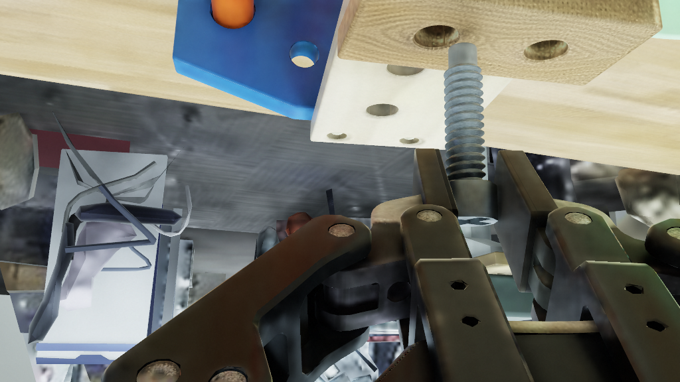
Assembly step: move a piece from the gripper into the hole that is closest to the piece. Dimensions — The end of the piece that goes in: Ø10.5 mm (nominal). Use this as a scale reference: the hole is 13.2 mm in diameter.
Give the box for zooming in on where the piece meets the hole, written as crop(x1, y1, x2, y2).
crop(390, 0, 600, 210)
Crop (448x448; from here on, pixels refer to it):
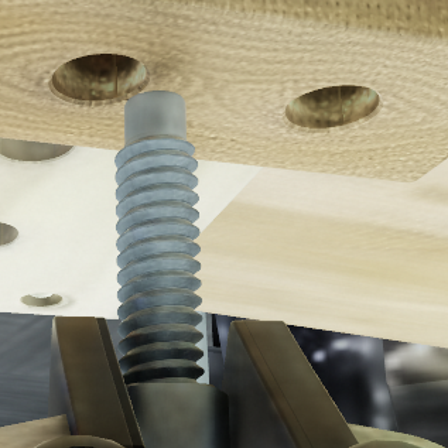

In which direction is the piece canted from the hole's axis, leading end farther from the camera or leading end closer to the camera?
Closer

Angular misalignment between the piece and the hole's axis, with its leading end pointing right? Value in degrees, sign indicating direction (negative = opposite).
+1

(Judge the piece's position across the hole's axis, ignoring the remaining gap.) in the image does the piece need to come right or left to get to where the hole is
left

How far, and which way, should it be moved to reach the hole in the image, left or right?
7.5 mm left

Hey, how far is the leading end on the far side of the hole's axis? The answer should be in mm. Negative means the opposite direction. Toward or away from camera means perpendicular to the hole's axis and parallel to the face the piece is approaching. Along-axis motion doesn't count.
-0.5

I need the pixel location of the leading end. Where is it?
(154, 102)

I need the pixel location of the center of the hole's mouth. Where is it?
(98, 80)

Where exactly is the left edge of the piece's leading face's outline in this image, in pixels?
(123, 104)

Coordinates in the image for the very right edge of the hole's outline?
(146, 76)

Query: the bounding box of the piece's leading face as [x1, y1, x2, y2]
[123, 88, 185, 115]

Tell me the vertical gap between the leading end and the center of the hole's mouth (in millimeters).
4.4

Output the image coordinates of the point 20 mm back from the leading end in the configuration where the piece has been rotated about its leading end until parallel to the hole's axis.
(160, 235)

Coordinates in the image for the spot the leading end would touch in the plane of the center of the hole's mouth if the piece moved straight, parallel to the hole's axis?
(153, 74)
